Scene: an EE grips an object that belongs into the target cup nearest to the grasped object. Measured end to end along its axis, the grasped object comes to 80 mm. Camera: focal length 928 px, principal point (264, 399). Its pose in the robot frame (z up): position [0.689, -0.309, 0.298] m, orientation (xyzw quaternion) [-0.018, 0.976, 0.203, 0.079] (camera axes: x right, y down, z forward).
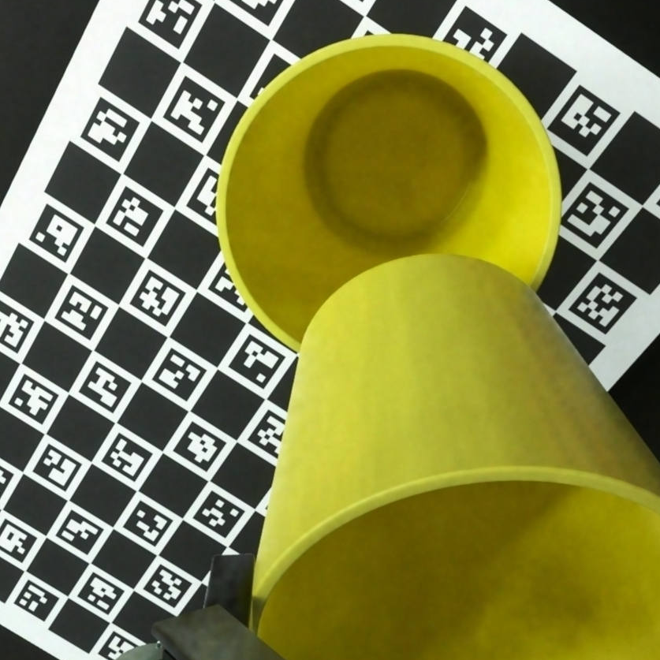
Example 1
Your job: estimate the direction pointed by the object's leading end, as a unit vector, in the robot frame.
[0.14, -0.24, -0.96]

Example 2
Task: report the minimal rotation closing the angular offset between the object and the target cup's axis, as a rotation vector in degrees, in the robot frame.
[14, 8, 0]

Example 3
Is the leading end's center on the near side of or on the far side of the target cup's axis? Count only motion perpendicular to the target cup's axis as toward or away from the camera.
far side

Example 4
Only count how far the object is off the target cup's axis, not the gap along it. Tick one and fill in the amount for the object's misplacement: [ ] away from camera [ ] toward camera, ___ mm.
Away from camera, 30.3 mm

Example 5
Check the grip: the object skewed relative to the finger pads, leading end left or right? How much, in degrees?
0°

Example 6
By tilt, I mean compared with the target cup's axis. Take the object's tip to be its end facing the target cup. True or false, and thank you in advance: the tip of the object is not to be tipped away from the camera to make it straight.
False

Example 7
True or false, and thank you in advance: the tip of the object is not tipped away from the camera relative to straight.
True

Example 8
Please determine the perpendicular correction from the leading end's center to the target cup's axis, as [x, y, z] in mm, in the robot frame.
[11.5, -30.5, 0.0]

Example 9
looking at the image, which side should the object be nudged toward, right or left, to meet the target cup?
left

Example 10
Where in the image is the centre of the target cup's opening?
(383, 218)

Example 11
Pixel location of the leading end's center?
(424, 361)

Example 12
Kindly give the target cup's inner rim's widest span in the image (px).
325 px

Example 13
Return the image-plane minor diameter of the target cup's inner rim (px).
318 px

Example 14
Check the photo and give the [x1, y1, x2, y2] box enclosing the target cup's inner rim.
[226, 47, 550, 366]

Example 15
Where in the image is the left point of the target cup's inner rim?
(225, 208)

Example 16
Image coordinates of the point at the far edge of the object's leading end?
(410, 456)

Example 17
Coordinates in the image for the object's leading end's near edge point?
(441, 250)

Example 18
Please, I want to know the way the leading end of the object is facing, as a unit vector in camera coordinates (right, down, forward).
[0.02, -0.61, 0.79]

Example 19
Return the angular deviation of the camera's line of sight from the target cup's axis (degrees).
12°

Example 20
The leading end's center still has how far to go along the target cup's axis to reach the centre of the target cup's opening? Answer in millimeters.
Unclear from nearly end-on: about 0 to 13 mm. A side view would help.

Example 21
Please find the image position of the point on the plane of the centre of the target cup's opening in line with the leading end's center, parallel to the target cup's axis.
(425, 347)

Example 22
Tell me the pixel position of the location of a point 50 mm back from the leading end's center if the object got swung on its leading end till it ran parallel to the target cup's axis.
(423, 460)

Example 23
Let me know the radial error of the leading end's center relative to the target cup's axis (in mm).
32.6 mm
